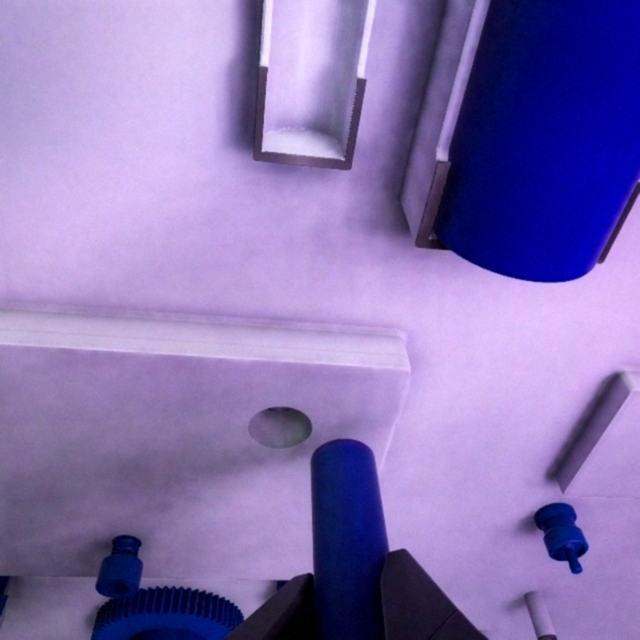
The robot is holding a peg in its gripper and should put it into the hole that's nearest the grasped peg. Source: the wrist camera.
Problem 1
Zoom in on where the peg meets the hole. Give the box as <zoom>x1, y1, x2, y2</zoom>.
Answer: <zoom>200, 260, 580, 640</zoom>
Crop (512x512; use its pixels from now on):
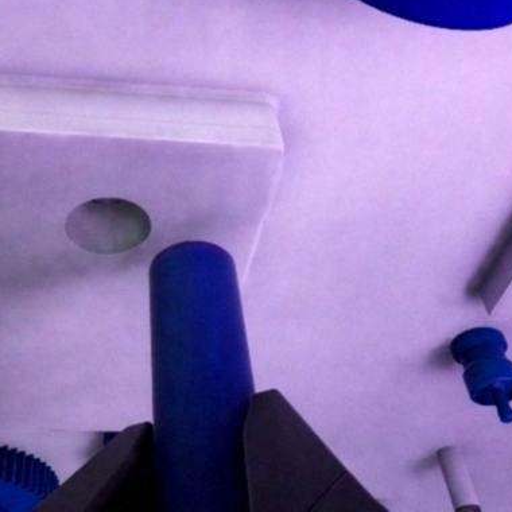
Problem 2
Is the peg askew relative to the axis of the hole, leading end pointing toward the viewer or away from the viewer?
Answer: Away
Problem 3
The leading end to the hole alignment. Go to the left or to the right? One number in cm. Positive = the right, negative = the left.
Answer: -1.56
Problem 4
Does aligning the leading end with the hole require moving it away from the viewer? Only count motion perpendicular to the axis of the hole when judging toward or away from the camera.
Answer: Yes
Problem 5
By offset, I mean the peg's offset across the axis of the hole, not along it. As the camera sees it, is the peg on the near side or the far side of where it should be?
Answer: the near side
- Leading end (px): x=192, y=270
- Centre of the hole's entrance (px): x=108, y=227
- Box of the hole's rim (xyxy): [65, 198, 150, 255]
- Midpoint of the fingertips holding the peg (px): x=217, y=424
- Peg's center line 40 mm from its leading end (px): x=211, y=484
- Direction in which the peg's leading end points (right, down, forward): [-0.03, -0.54, 0.84]
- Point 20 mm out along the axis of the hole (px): x=107, y=315
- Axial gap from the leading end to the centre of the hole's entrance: 1.26 cm
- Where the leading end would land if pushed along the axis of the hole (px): x=187, y=217
